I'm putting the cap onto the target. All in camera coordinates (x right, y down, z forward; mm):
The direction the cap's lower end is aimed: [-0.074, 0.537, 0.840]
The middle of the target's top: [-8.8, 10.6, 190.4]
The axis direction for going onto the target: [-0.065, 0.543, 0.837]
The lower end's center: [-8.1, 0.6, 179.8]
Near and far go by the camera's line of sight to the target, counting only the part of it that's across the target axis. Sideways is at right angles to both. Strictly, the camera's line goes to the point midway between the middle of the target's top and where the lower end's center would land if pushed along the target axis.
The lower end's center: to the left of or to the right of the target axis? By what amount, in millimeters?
Left, 0.3 mm
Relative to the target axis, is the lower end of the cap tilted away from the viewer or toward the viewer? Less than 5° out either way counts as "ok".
ok
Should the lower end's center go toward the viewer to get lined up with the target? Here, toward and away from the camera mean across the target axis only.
Yes
